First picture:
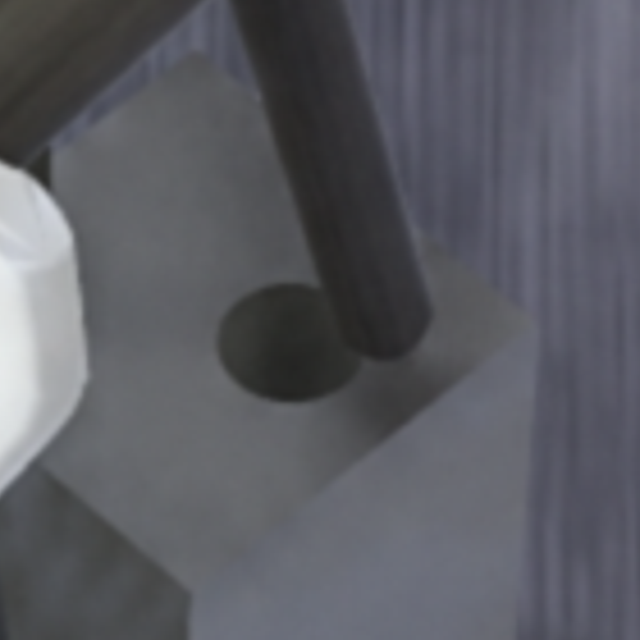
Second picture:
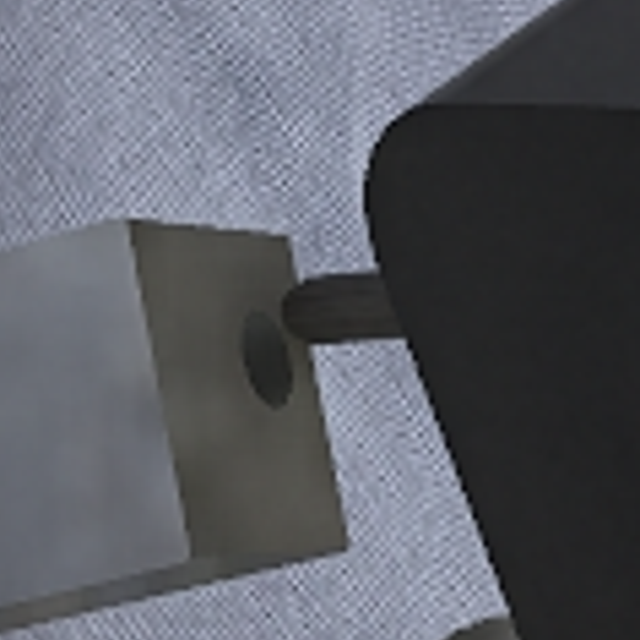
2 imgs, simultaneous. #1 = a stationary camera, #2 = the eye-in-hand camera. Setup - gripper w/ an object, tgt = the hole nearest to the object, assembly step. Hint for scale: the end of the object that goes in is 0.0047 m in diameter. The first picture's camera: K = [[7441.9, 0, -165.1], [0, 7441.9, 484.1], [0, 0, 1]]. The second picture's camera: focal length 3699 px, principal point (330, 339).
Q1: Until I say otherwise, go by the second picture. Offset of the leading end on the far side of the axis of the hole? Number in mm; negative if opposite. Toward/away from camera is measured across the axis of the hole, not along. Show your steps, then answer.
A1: The second picture: leading end at (294, 313), hole at (266, 359)
The first picture: leading end at (389, 333), hole at (291, 342)
Let g be the gap along the axis, d the offset away from the second picture's camera, and s the offset downward in the second picture
s ≈ -2.4 mm
In the second picture it looks 2.5 mm out along the axis: 0.89 g + 0.46 d = 2.5
In the first picture it looks 4.2 mm across the axis (right is positive): 0.81 d - 0.58 s = 4.2
Solving: g = 1.0 mm, d = 3.5 mm
Final answer: 3.5
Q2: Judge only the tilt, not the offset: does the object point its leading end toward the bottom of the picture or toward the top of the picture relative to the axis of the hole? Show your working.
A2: Leading end at (294, 313)
10 mm back along its center line: (424, 300)
If it were straight, that would be at (432, 276)
The difference has a component of 21.6 px toward the bottom of the picture
At about 16.05 px/mm, that's 21.6 / 16.05 = 1.3 mm
Its back end leans asin(1.3 / 10) = 7° that way, so its leading end points toward the top of the picture
Final answer: Up
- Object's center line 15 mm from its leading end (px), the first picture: (326, 124)
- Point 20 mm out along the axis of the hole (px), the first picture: (301, 51)
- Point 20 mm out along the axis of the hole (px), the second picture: (548, 284)
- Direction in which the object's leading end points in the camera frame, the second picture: [-0.82, 0.07, 0.57]
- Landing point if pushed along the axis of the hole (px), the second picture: (281, 316)
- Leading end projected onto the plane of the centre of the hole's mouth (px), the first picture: (388, 347)
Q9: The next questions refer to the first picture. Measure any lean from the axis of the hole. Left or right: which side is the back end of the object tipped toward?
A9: Left
